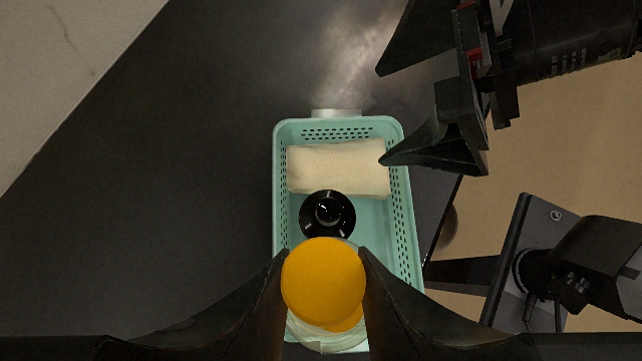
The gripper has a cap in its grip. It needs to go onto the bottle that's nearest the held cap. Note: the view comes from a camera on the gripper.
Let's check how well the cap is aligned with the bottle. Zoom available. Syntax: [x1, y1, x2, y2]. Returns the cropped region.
[210, 171, 400, 361]
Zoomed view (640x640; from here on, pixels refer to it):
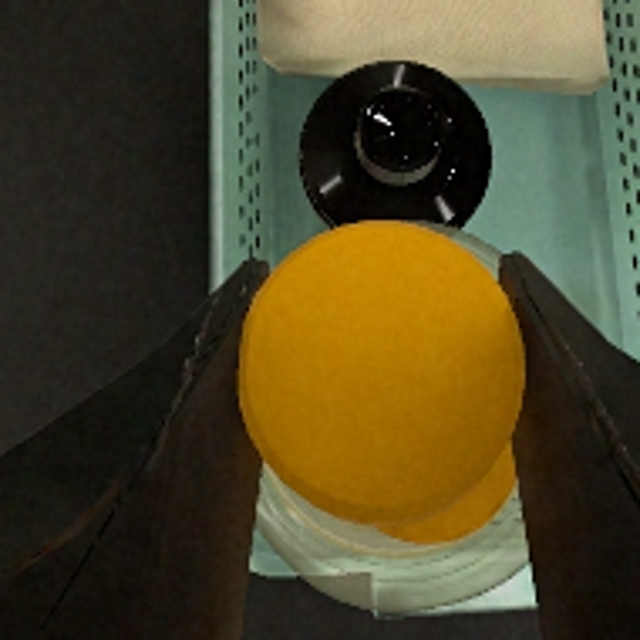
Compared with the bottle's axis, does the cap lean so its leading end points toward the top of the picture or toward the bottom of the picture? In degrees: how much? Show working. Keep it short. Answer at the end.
Leading end at [383, 381]
10 mm back along its center line: [380, 366]
If it were straight, that would be at [385, 384]
The difference has a component of 17.9 px toward the top of the picture
At about 9.12 px/mm, that's 17.9 / 9.12 = 2.0 mm
Its rear end leans asin(2.0 / 10) = 12° that way, so its leading end points toward the bottom of the picture
Answer: down, 12 deg
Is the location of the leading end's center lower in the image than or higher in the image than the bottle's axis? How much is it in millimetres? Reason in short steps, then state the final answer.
Leading end at [383, 381], bottle at [429, 442]
Gap along the axis ≈ 33.1 mm
Pushed straight on, it lands at [377, 372]
Its miss has a component of 69.8 px toward the top of the picture
Scale that way ≈ 6.89 px/mm
Offset = 69.8 / 6.89 = 10.1 mm
Answer: higher, 10.1 mm
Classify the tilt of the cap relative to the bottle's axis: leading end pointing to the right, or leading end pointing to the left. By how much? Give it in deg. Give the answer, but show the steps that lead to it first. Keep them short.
Leading end at [383, 381]
10 mm back along its center line: [380, 366]
If it were straight, that would be at [385, 384]
The difference has a component of 4.6 px to the left
At about 8.6 px/mm, that's 4.6 / 8.6 = 0.5 mm
Its rear end leans asin(0.5 / 10) = 3° that way, so its leading end points to the right
Answer: right, 3 deg
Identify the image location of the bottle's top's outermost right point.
[518, 441]
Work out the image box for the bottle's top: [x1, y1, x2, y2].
[341, 349, 518, 539]
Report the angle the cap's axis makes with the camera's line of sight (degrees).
9 deg
